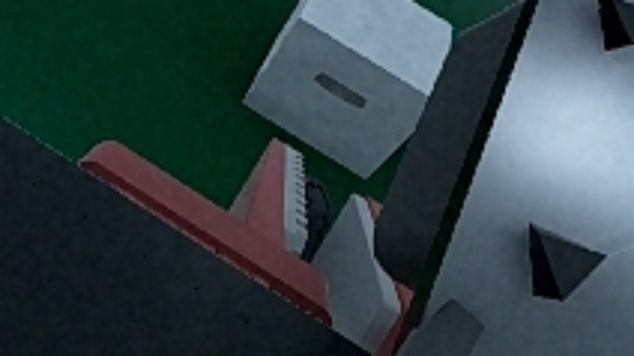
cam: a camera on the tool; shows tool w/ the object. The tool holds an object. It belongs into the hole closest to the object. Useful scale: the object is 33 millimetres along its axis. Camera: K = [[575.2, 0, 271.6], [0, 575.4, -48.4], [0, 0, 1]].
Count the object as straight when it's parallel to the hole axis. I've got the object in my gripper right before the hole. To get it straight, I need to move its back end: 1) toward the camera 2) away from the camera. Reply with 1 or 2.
1
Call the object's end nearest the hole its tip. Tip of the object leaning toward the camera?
Yes
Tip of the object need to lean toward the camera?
No
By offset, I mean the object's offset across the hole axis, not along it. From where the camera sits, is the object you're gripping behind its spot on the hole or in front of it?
In front
